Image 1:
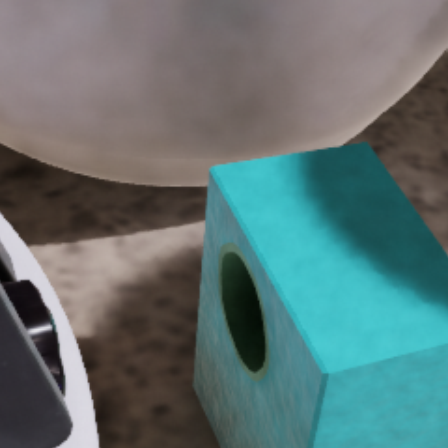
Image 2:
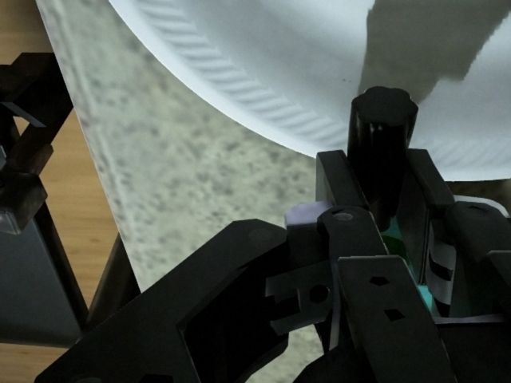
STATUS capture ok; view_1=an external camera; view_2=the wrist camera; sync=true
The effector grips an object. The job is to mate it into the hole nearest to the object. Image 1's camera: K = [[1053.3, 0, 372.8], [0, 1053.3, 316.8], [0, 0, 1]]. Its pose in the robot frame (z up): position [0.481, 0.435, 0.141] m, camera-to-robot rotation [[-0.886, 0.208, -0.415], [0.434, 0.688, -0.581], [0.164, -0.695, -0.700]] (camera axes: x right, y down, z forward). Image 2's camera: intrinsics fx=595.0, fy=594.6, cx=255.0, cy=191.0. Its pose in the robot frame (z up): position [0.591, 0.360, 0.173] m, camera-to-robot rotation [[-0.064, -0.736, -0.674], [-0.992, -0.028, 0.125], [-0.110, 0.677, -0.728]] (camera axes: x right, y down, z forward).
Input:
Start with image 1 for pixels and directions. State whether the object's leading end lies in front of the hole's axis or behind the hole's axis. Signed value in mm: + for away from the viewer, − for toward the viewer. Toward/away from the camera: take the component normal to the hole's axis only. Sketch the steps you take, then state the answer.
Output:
Image 1: leading end at [51, 347], hole at [242, 312]
Image 2: leading end at [366, 216], hole at [386, 253]
Let g be the gap along the axis, d the offset away from image 1's camera, and s the offset downward in image 1
s ≈ -0.8 mm
In image 1 it looks 22.5 mm out along the axis: 0.95 g + 0.3 d = 22.5
In image 2 it looks -6.9 mm across the axis (right is positive): 0.56 d - 0.83 s = -6.9
Solving: g = 27.9 mm, d = -13.5 mm
Answer: -13.5
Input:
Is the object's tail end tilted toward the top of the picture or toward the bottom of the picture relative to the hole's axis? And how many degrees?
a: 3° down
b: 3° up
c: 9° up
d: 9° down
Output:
b
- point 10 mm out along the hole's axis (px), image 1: [173, 327]
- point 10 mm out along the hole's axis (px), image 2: [388, 233]
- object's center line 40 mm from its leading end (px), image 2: [380, 108]
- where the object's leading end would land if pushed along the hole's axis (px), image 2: [361, 276]
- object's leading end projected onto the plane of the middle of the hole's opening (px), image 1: [272, 299]
